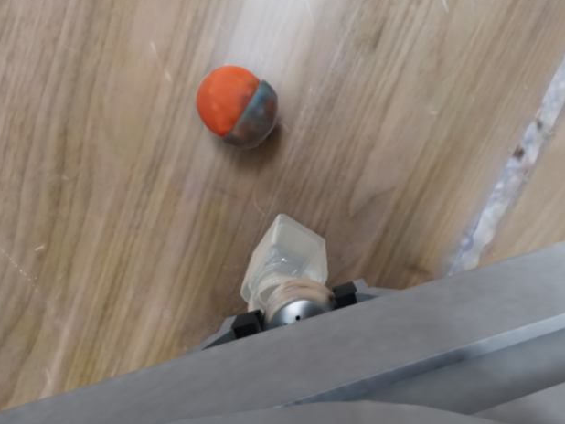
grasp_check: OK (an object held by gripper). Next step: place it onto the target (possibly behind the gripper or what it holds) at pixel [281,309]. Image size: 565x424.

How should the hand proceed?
Tilt the object's rear end 7° to the far side, pivoting on its leading end. Shift the object 9.3 mm left and 1.0 mm to the far side. Then guide it straight on.
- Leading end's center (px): (301, 313)
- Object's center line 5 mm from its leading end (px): (301, 317)
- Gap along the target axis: 5.0 mm
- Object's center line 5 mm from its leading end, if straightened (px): (301, 319)
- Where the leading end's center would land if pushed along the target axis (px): (301, 308)
